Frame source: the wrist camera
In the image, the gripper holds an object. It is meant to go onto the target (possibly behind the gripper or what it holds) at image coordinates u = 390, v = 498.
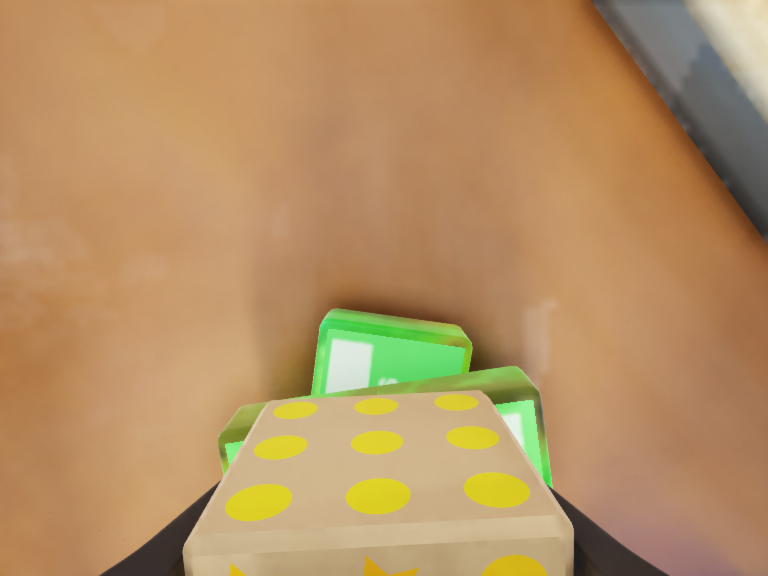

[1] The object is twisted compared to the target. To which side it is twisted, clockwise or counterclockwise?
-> Clockwise
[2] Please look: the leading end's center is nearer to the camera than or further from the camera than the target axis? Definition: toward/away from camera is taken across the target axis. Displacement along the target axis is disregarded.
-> nearer
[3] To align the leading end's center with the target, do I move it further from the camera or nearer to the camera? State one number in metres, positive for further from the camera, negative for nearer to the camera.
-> 0.0035
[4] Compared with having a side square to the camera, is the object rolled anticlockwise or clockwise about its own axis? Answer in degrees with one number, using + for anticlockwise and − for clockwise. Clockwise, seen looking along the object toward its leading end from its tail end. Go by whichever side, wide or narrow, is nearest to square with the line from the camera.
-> 0.8
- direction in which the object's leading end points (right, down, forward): [-0.02, -0.14, 0.99]
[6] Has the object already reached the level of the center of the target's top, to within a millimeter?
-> no
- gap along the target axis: 0.0049 m
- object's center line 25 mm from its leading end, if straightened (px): (380, 566)
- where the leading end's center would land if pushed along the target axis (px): (380, 485)
